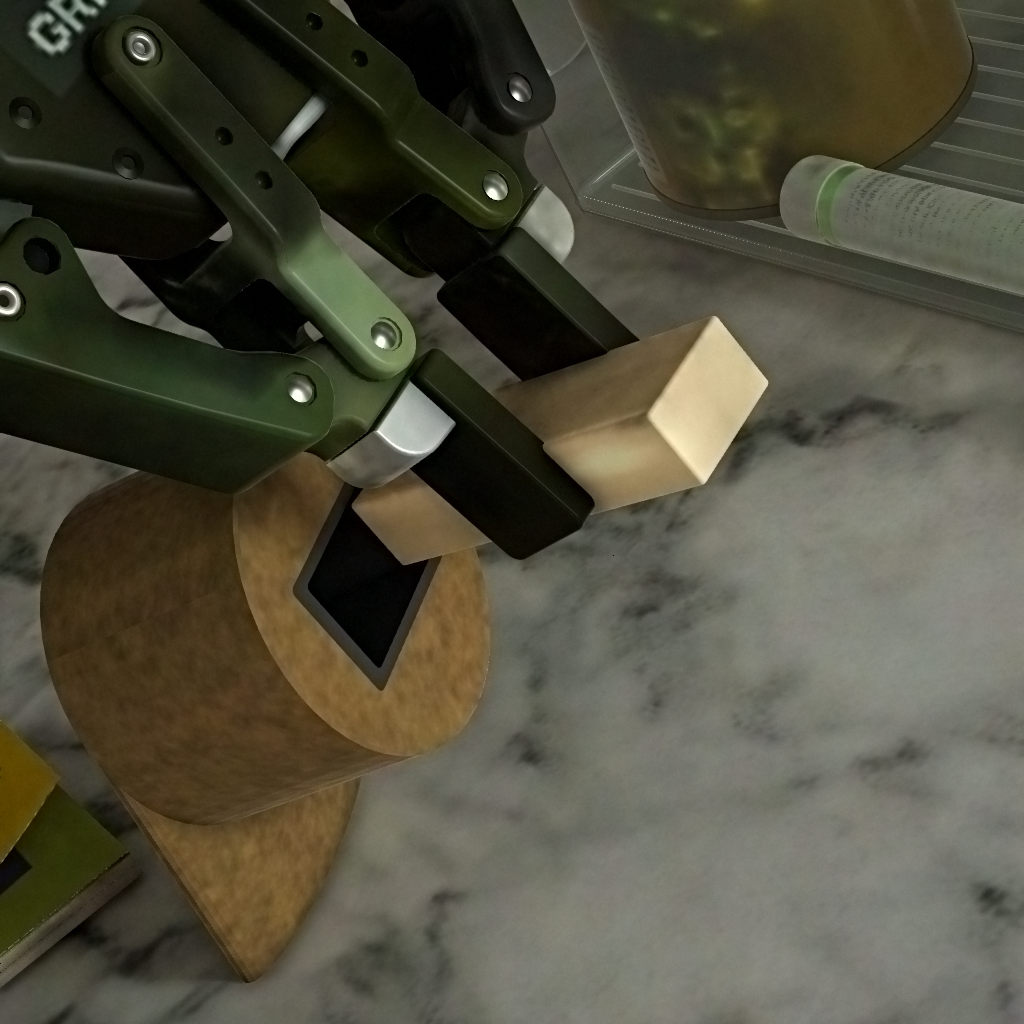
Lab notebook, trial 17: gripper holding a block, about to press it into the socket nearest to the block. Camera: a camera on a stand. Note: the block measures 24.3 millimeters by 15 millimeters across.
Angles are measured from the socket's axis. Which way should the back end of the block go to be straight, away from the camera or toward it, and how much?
Away from the camera, 14.5 degrees.

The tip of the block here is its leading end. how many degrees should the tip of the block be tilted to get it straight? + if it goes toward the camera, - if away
+14.5°

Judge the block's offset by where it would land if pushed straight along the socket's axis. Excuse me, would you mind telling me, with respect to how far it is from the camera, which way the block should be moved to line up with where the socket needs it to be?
Nearer the camera

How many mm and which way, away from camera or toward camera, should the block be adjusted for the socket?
12 mm toward the camera.

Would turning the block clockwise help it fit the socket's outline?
No.

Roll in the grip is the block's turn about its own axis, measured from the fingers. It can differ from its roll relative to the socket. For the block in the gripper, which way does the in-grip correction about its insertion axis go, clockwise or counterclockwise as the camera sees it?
counterclockwise

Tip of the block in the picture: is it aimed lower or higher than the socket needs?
higher

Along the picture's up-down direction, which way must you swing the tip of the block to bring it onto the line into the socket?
Downward

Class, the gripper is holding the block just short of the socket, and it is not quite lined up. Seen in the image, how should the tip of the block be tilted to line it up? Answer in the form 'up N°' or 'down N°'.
down 4.1°

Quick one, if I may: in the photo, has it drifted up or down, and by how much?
Up, 11 mm

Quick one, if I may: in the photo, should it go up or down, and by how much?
Down, 11 mm

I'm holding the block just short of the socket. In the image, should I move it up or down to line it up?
down
